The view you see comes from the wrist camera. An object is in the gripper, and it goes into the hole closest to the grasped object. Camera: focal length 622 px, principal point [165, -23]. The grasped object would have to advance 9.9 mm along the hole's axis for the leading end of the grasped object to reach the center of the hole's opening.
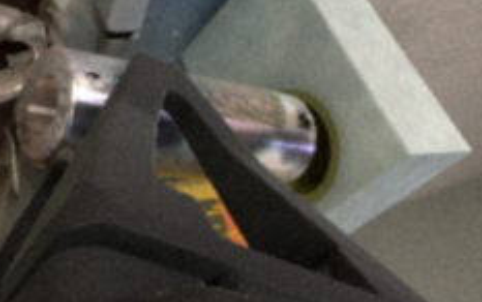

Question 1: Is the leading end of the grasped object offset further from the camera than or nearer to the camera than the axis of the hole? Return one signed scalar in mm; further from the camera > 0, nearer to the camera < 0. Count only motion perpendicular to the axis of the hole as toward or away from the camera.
-5
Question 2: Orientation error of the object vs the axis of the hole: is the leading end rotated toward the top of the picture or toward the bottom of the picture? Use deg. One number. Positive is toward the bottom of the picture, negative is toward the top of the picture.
6
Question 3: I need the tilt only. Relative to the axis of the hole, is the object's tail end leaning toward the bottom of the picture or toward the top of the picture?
Up
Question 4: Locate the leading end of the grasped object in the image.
[282, 139]
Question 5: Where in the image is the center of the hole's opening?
[292, 147]
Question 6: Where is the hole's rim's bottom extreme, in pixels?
[296, 197]
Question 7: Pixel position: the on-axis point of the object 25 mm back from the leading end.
[222, 131]
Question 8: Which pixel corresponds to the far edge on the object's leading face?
[249, 140]
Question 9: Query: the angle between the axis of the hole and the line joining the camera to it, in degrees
41
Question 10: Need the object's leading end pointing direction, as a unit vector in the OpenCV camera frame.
[0.78, 0.24, 0.58]
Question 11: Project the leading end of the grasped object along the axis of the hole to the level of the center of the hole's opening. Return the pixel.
[303, 138]
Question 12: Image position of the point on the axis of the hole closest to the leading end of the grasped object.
[270, 147]
